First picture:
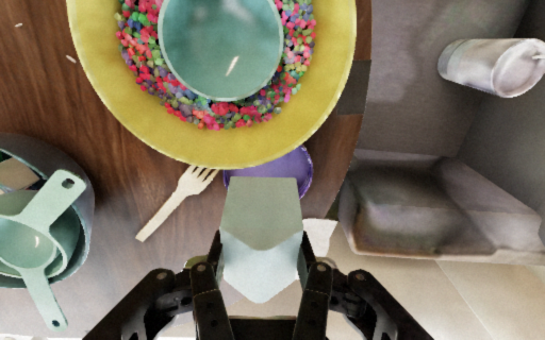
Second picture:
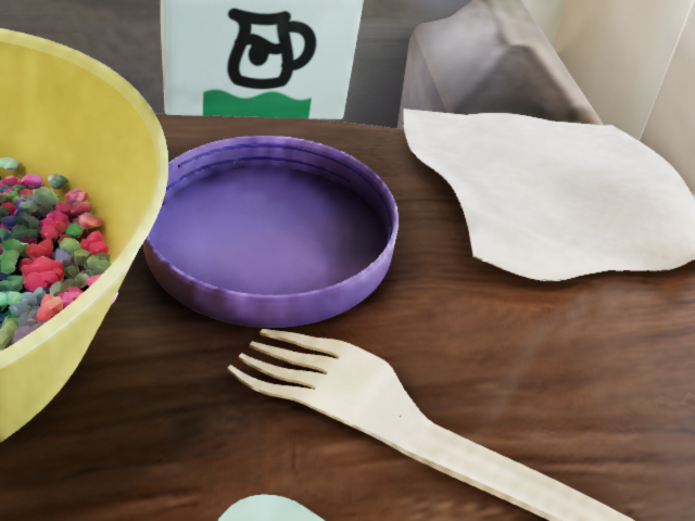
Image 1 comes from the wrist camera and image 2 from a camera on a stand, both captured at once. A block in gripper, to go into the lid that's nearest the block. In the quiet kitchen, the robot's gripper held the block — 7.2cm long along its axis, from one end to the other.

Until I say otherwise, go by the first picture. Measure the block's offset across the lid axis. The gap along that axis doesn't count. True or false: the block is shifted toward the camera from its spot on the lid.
True
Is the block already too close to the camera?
Yes
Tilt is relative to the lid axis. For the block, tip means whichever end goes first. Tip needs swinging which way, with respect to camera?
Away from the camera.
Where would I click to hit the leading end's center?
(262,201)
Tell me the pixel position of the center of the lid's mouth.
(268,175)
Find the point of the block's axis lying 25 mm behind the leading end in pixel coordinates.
(262,223)
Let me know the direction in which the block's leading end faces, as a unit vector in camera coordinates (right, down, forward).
[-0.02, -0.54, 0.84]
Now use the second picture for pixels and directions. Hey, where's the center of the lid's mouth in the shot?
(270,206)
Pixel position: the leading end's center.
(247,73)
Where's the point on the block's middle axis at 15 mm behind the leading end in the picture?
(250,28)
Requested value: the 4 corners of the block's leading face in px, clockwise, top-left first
(160,30), (316,37), (343,121), (163,116)
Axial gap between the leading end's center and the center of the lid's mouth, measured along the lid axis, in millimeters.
57.9 mm
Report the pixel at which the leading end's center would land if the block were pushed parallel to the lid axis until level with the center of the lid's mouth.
(248,218)
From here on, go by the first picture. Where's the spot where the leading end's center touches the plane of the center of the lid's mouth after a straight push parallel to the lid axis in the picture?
(262,168)
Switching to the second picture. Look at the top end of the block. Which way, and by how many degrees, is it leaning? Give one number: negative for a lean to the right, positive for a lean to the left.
-4°
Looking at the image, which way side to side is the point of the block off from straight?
Left
